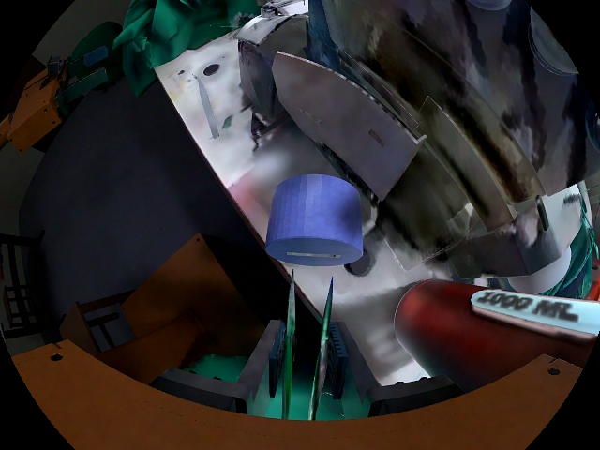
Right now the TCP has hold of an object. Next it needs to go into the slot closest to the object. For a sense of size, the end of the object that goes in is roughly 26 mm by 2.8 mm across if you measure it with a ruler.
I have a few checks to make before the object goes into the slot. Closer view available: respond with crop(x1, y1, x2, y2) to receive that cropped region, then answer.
crop(170, 190, 430, 450)
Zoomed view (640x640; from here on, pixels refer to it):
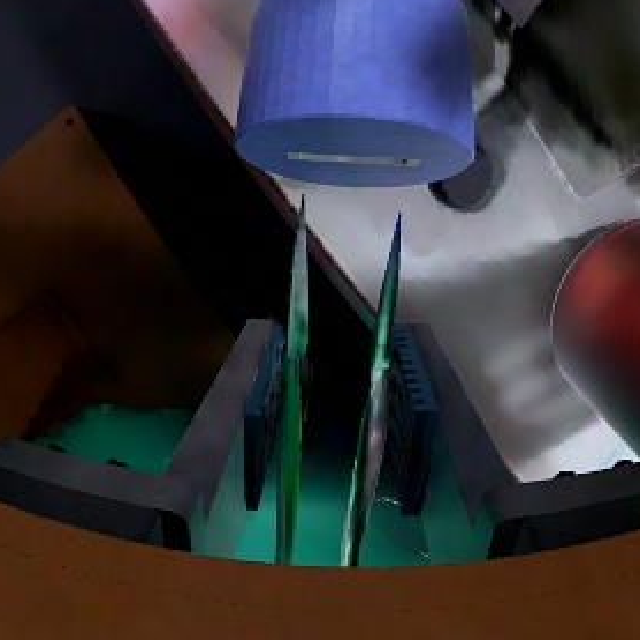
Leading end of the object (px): (352, 200)
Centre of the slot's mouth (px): (353, 159)
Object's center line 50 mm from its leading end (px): (334, 404)
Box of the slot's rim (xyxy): [299, 153, 408, 165]
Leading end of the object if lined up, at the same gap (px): (351, 206)
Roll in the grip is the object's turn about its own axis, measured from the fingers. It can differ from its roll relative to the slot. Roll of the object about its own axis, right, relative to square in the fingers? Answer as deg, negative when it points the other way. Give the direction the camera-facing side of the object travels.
+11
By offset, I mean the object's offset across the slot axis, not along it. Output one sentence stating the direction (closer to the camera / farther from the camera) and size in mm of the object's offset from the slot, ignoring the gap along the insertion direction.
The object is 8 mm closer to the camera.
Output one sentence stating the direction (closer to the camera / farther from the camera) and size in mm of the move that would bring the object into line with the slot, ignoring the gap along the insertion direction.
Move it 8 mm farther from the camera.
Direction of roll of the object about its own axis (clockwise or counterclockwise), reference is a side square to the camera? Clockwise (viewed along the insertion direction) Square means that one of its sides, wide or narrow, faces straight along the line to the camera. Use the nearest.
Clockwise
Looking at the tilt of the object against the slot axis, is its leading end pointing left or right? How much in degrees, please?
Right, 1°
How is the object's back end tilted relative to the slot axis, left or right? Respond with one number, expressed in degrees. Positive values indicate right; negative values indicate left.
-1
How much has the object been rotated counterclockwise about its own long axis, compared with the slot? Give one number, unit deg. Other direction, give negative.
-12
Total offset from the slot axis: 0.8 cm
